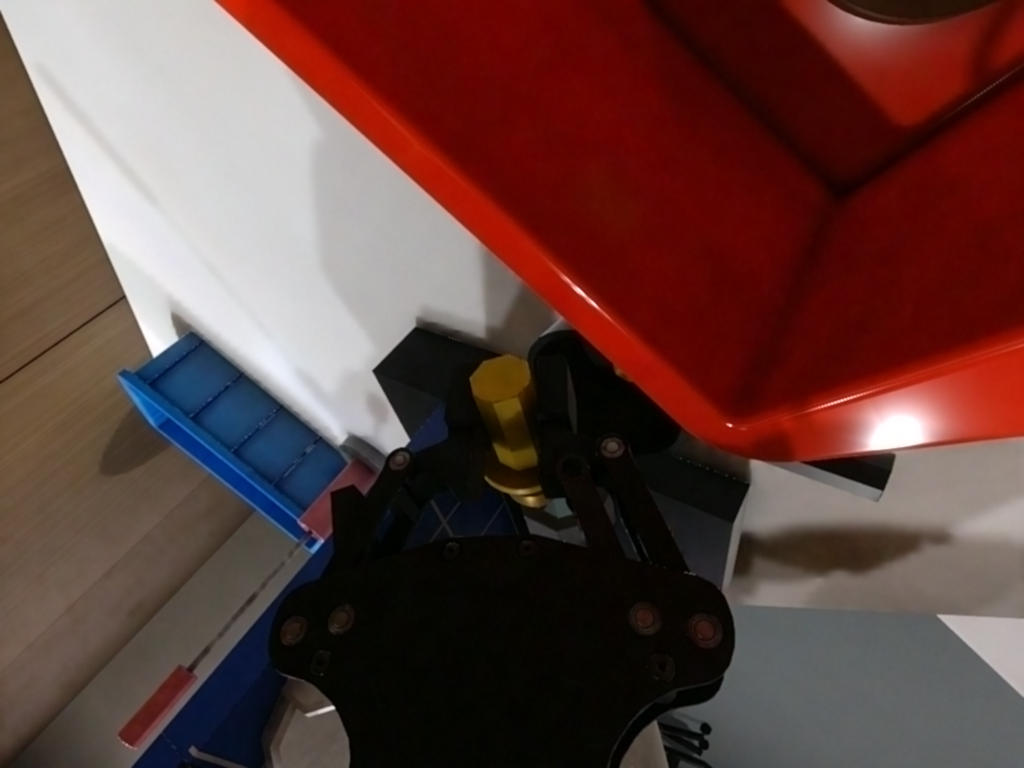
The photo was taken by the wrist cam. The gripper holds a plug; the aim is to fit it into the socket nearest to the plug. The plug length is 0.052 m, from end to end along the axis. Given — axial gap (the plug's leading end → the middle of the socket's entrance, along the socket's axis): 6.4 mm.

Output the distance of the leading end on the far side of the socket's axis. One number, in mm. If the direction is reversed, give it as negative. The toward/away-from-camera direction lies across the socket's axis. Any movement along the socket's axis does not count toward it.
-1
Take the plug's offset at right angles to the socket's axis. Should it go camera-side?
No.
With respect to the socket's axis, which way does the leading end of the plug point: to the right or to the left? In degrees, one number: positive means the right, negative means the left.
+1.0
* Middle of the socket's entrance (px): [562, 487]
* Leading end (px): [537, 486]
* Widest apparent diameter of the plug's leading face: 51 px
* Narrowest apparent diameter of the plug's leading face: 43 px
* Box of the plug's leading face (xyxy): [512, 465, 562, 509]
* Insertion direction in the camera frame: [0.20, 0.67, 0.72]
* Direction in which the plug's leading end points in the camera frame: [0.21, 0.65, 0.73]
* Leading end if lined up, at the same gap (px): [559, 476]
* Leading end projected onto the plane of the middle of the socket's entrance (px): [540, 497]
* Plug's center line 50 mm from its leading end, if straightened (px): [504, 379]
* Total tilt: 1.3°
